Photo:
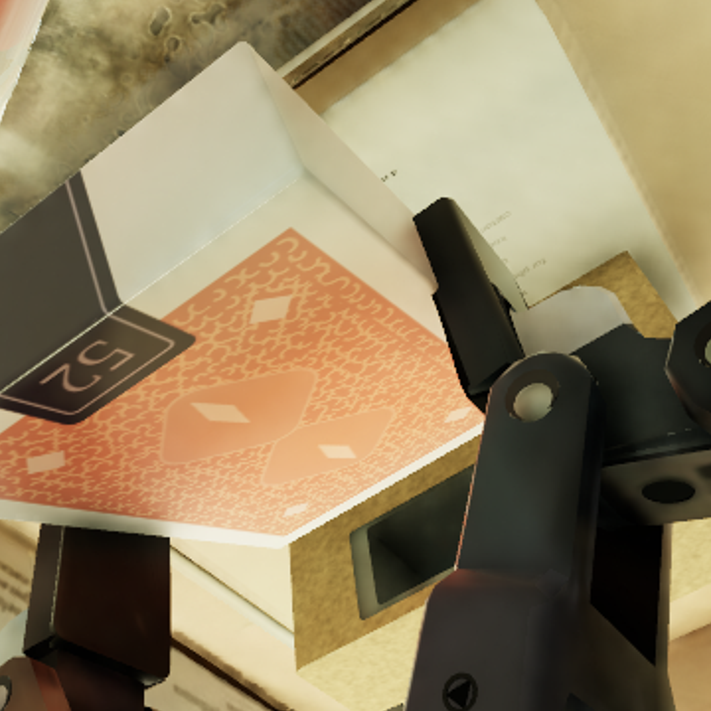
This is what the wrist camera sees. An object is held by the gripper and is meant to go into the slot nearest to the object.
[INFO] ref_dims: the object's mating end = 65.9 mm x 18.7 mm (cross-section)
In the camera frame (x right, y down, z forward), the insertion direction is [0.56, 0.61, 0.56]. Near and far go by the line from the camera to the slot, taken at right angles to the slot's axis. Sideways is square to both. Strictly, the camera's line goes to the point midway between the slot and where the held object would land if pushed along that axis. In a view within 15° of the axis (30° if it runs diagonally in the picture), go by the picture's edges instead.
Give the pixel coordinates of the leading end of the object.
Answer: (392, 435)

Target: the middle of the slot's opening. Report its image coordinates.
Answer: (498, 497)

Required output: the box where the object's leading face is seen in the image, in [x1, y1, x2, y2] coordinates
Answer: [251, 313, 556, 550]

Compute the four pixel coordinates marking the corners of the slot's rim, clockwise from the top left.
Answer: (366, 528), (621, 387), (661, 459), (377, 606)

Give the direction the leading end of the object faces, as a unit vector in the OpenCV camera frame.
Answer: [0.45, 0.24, 0.86]

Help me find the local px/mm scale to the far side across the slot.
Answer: 3.3

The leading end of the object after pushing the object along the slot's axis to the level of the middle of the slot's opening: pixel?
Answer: (477, 523)

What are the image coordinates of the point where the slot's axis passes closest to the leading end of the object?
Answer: (416, 407)

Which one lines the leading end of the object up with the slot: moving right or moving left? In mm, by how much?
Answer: right, 7.6 mm

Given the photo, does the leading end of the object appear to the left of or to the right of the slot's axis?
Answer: left

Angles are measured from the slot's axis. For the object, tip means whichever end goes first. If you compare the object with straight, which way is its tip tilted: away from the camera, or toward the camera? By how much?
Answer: Away from the camera, 26.4 degrees

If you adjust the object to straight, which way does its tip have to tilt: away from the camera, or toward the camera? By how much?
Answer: Toward the camera, 26.4 degrees

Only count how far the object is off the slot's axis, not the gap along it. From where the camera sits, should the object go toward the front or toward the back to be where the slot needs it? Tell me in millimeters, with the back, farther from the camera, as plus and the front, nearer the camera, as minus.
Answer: +1.3 mm

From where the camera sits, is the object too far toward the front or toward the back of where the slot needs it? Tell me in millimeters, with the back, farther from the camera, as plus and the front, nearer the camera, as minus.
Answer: -1.3 mm
